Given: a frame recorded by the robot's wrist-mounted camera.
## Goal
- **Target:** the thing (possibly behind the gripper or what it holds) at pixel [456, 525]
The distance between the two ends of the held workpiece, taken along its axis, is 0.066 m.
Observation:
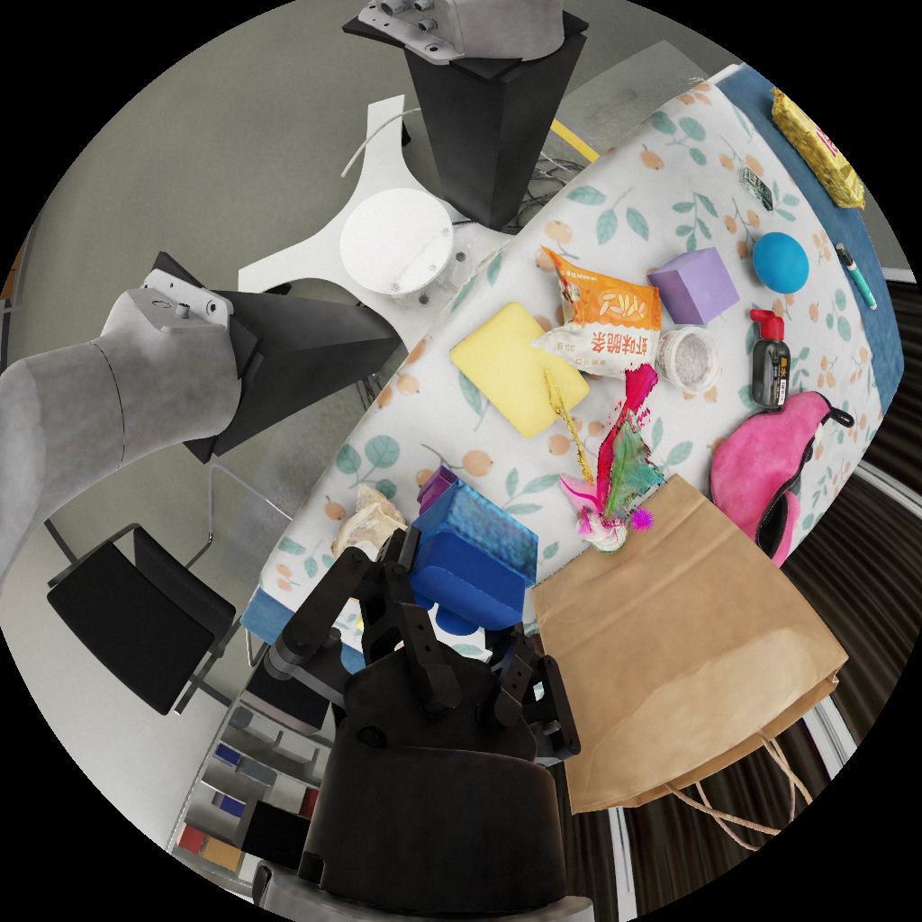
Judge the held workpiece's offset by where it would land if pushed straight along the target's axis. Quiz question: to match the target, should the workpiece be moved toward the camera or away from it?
Away from it

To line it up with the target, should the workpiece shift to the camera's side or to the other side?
the other side

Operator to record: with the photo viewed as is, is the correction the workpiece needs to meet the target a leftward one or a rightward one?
Leftward

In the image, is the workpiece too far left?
No

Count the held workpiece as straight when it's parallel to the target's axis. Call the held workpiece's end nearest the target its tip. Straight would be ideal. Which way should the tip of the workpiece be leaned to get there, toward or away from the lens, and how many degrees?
Away from the lens, 12°

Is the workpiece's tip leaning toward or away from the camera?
It's leaning toward the camera.

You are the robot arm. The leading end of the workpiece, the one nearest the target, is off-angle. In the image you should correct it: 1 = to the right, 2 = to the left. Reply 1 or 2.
2

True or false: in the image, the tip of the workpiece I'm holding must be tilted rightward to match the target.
False
